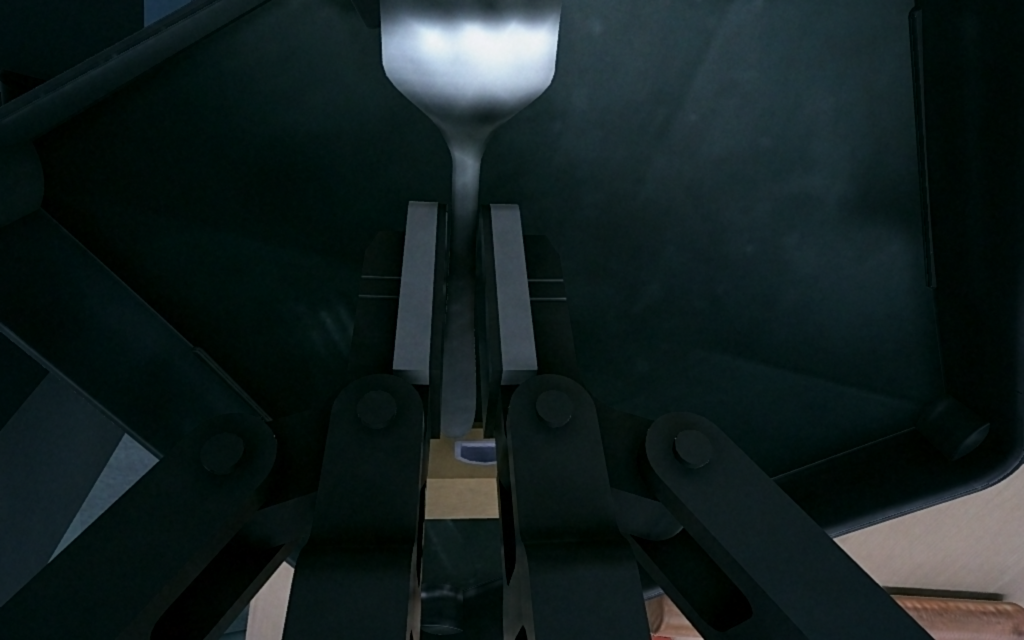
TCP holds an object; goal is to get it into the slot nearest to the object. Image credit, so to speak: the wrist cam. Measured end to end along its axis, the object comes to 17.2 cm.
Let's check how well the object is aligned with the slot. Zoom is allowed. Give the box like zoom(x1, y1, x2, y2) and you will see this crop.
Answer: zoom(360, 350, 560, 550)
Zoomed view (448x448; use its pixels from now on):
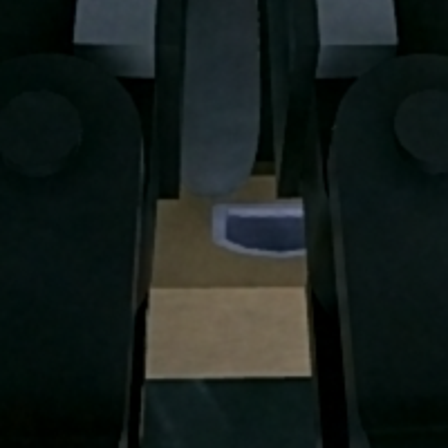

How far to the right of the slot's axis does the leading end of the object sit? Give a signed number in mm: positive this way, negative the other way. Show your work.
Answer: Leading end at (213,191), slot at (278,230)
Gap along the axis ≈ 3.6 mm
Pushed straight in, it lands at (212,202)
Its miss has a component of 69.9 px to the left
Scale that way ≈ 7.16 px/mm
Offset = 69.9 / 7.16 = 9.8 mm
Final answer: -9.8

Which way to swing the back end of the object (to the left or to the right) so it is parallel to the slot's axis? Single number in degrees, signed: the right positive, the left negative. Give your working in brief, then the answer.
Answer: Leading end at (213,191)
50 mm back along its center line: (222,1)
If it were straight, that would be at (230,5)
The difference has a component of 8.4 px to the left
At about 9.26 px/mm, that's 8.4 / 9.26 = 0.9 mm
Its back end leans asin(0.9 / 50) = 1° that way, so its leading end points to the right
Final answer: 1

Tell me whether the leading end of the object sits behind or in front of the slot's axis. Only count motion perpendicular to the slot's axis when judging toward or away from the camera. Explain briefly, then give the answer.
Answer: Leading end at (213,191), slot at (278,230)
Gap along the axis ≈ 3.6 mm
Pushed straight in, it lands at (212,202)
Its miss has a component of 18.9 px away from the viewer
Scale that way ≈ 6.75 px/mm
Offset = 18.9 / 6.75 = 2.8 mm
Final answer: behind
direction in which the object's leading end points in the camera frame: [-0.10, 0.57, 0.82]
